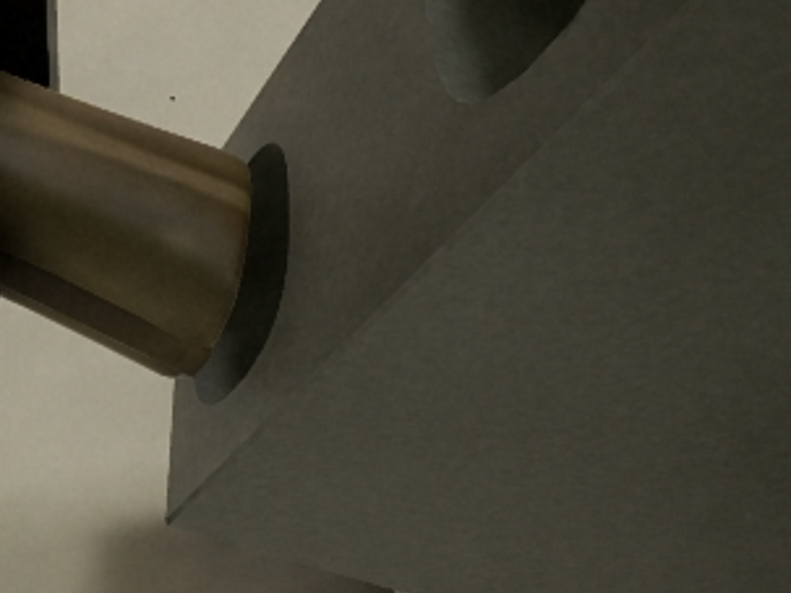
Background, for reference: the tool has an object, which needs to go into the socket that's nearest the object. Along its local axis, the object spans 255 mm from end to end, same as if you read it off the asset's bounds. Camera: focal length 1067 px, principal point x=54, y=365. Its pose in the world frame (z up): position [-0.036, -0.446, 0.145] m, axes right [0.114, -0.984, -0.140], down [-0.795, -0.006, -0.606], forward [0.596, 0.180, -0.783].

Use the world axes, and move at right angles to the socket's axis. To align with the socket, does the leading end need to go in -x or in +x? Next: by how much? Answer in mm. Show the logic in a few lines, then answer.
Move down in the image ≈ -0.8 mm, along [-0.70, 0.33, -0.63]
Move away from the camera ≈ 4.0 mm, along [0.71, 0.33, -0.62]
x: -0.8 × -0.7 + 4.0 × 0.71 = 3.4 mm
Answer: +x, 3.4 mm
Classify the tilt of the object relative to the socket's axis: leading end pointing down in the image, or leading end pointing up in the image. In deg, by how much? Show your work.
Leading end at x=216, y=270
20 mm back along its center line: x=75, y=212
If it were straight, that would be at x=72, y=221
The difference has a component of 10.0 px up in the image
At about 8.01 px/mm, that's 10.0 / 8.01 = 1.2 mm
Its tail end leans asin(1.2 / 20) = 3° that way, so its leading end points down in the image
Answer: down, 3 deg
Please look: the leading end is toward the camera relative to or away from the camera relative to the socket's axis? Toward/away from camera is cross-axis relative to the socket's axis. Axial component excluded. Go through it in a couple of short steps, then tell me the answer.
Leading end at x=216, y=270, socket at x=238, y=271
Gap along the axis ≈ 4.3 mm
Pushed straight in, it lands at x=245, y=280
Its miss has a component of 10.4 px toward the camera
Scale that way ≈ 2.6 px/mm
Offset = 10.4 / 2.6 = 4.0 mm
Answer: toward
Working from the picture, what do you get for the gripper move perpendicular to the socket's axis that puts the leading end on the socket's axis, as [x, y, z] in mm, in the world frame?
[3.4, 1.1, -2.0]
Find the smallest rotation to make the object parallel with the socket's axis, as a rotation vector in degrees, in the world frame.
[-1, -2, 4]
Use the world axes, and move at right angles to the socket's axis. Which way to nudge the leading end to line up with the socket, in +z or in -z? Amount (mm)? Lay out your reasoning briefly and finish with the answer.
Move down in the image ≈ -0.8 mm, along [-0.70, 0.33, -0.63]
Move away from the camera ≈ 4.0 mm, along [0.71, 0.33, -0.62]
z: -0.8 × -0.63 + 4.0 × -0.62 = -2.0 mm
Answer: -z, 2.0 mm
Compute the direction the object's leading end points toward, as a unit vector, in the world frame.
[-0.07, -0.87, -0.48]
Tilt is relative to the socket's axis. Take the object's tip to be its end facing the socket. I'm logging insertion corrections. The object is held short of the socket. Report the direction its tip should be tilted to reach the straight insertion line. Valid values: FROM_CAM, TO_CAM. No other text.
FROM_CAM
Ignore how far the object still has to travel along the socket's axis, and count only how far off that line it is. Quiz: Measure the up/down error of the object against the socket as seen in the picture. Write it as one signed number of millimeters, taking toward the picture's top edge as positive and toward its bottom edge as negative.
-0.8 mm
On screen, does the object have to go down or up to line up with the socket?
Up
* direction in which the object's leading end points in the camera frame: [0.92, 0.35, 0.18]
